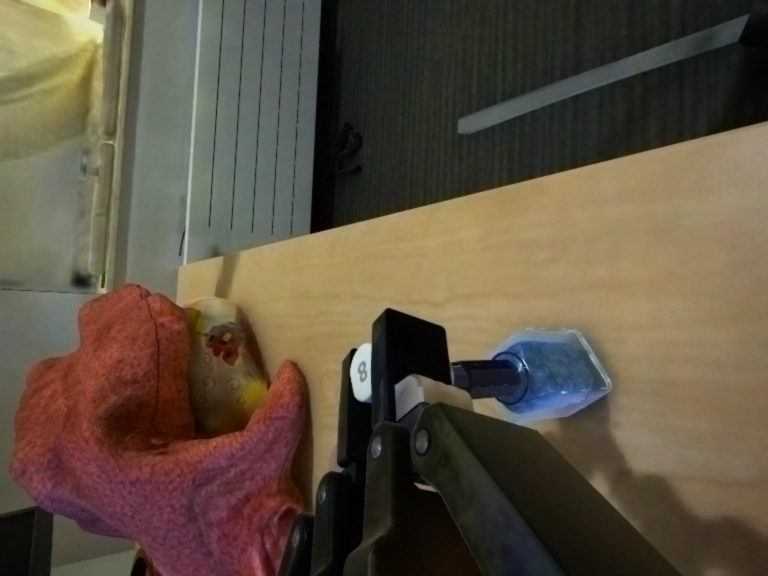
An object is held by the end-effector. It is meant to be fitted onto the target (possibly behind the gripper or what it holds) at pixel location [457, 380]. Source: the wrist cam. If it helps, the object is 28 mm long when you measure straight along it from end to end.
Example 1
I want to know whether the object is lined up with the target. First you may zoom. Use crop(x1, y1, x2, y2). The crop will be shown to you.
crop(350, 290, 520, 460)
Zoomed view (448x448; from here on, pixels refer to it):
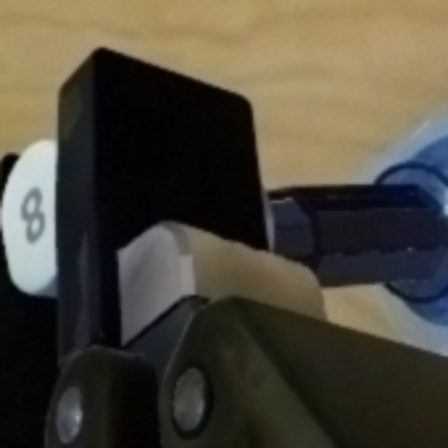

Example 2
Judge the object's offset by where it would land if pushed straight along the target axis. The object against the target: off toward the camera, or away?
away

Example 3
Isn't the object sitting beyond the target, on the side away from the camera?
Yes

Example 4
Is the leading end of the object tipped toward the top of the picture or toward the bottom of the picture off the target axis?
Down

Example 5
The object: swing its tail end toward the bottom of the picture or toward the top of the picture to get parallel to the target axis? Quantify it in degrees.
Down, 7°

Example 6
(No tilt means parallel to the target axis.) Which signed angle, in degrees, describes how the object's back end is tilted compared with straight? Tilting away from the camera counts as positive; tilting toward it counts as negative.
+3°

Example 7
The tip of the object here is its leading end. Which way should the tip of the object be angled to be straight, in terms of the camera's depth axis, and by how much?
Away from the camera, 3°
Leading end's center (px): (228, 235)
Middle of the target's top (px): (283, 239)
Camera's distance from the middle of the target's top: 16.1 cm
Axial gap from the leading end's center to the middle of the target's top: 7.9 mm
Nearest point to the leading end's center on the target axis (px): (237, 242)
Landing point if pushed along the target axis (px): (274, 233)
